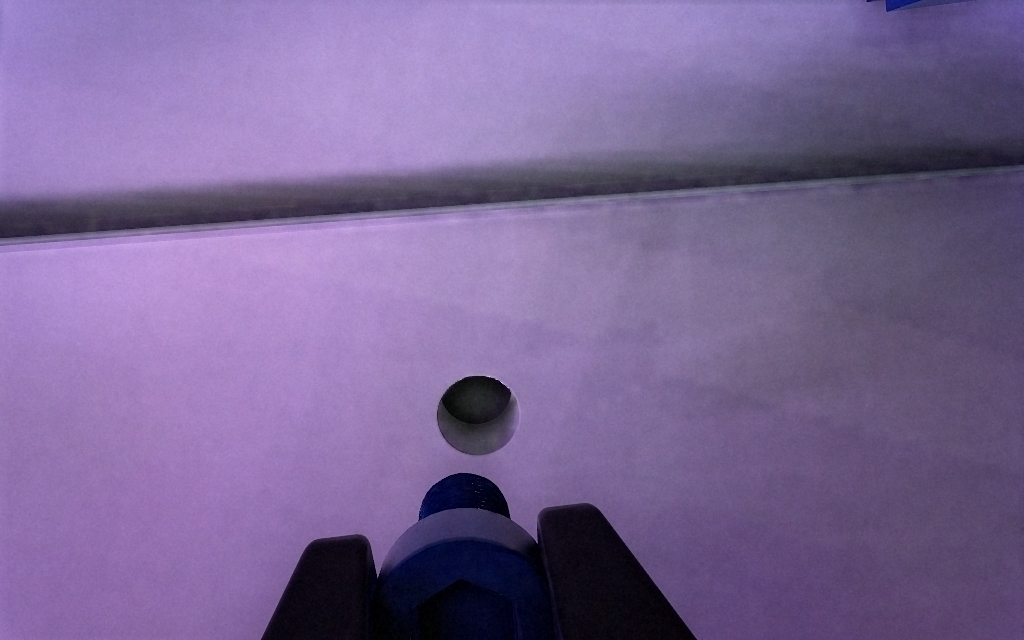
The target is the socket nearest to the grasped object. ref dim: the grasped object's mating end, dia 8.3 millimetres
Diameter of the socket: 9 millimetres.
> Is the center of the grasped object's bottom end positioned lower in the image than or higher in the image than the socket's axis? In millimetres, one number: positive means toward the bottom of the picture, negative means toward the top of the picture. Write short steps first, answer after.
Leading end at (464, 515), socket at (478, 415)
Gap along the axis ≈ 22.2 mm
Pushed straight in, it lands at (462, 449)
Its miss has a component of 33.6 px toward the bottom of the picture
Scale that way ≈ 8.69 px/mm
Offset = 33.6 / 8.69 = 3.9 mm
Answer: 3.9
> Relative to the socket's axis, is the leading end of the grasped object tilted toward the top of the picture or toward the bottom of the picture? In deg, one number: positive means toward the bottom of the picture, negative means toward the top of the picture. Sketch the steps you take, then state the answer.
Leading end at (464, 515)
20 mm back along its center line: (462, 587)
If it were straight, that would be at (467, 606)
The difference has a component of 19.0 px toward the top of the picture
At about 13.09 px/mm, that's 19.0 / 13.09 = 1.5 mm
Its tail end leans asin(1.5 / 20) = 4° that way, so its leading end points toward the bottom of the picture
Answer: 4
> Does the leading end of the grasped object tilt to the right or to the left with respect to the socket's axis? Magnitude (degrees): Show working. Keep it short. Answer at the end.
Leading end at (464, 515)
20 mm back along its center line: (462, 587)
If it were straight, that would be at (467, 606)
The difference has a component of 5.0 px to the left
At about 13.8 px/mm, that's 5.0 / 13.8 = 0.4 mm
Its tail end leans asin(0.4 / 20) = 1° that way, so its leading end points to the right
Answer: Right, 1°
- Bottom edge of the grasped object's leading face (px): (464, 559)
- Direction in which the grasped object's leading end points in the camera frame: [-0.04, -0.08, 1.00]
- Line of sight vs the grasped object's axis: 15°
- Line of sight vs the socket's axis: 14°
